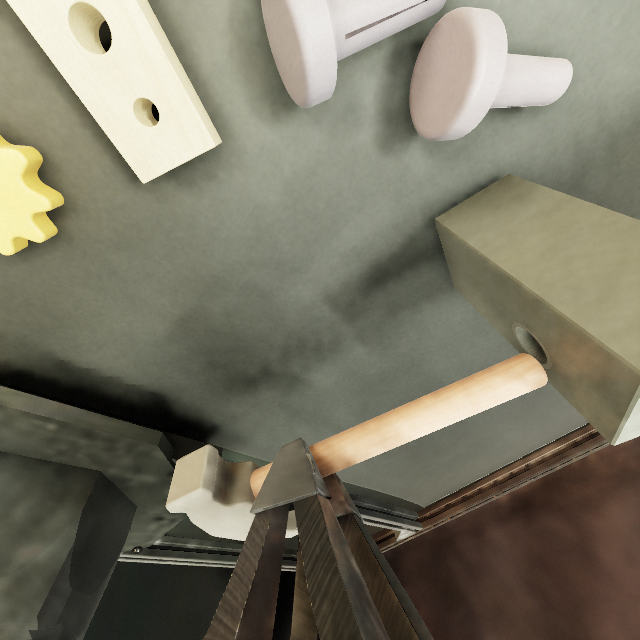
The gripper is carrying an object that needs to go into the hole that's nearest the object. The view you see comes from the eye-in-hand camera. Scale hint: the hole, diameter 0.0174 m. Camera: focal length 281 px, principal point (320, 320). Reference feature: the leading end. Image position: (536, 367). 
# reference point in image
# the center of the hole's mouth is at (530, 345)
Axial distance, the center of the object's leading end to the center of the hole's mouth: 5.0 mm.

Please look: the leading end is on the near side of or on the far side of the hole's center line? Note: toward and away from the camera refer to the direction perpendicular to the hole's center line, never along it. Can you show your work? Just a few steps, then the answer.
Leading end at (536, 367), hole at (530, 345)
Gap along the axis ≈ 5.0 mm
Pushed straight in, it lands at (549, 361)
Its miss has a component of 4.5 px to the near side
Scale that way ≈ 0.92 px/mm
Offset = 4.5 / 0.92 = 4.9 mm
Answer: Near side

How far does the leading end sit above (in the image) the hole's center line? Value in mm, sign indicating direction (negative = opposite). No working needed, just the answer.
-8.2

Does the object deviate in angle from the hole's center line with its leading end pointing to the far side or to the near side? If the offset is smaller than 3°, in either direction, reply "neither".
Far side
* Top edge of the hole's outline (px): (516, 327)
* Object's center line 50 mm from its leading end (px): (415, 418)
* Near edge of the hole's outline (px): (537, 341)
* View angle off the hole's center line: 72°
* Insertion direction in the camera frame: [0.85, -0.49, -0.21]
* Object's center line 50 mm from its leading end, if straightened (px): (417, 421)
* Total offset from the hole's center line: 9.6 mm
